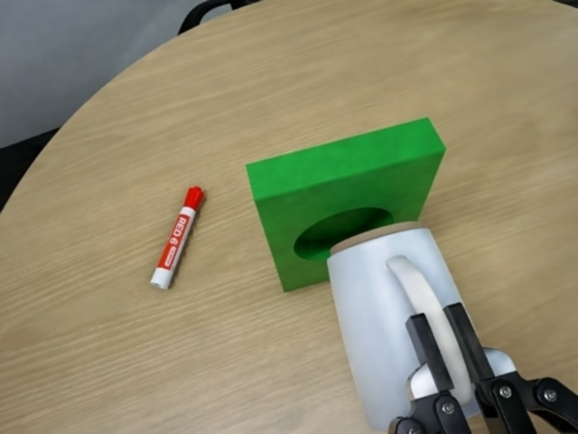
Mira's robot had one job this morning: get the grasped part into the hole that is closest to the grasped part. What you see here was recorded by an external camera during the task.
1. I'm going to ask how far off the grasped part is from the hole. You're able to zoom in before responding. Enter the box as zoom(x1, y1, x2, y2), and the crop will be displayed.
zoom(180, 84, 530, 434)
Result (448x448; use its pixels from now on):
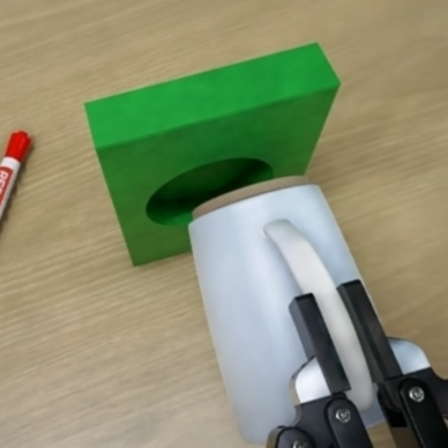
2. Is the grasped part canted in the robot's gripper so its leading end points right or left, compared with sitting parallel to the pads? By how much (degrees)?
0°
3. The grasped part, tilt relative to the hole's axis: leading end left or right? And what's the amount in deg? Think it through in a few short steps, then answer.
Leading end at (248, 196)
50 mm back along its center line: (275, 278)
If it were straight, that would be at (279, 274)
The difference has a component of 4.6 px left
At about 1.81 px/mm, that's 4.6 / 1.81 = 2.5 mm
Its back end leans asin(2.5 / 50) = 3° that way, so its leading end points right
Answer: Right, 3°
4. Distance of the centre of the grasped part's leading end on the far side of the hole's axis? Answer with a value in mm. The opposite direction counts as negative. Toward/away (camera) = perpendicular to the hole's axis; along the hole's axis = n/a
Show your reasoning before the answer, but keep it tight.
Leading end at (248, 196), hole at (209, 195)
Gap along the axis ≈ 13.4 mm
Pushed straight in, it lands at (240, 177)
Its miss has a component of 6.1 px toward the camera
Scale that way ≈ 0.67 px/mm
Offset = 6.1 / 0.67 = 9.1 mm
Answer: -9.1
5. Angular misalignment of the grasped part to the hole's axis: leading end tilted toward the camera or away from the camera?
Toward
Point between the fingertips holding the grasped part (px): (321, 293)
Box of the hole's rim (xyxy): [146, 157, 272, 225]
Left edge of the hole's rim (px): (148, 217)
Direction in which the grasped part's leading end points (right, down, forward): [-0.26, -0.93, 0.26]
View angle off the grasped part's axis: 81°
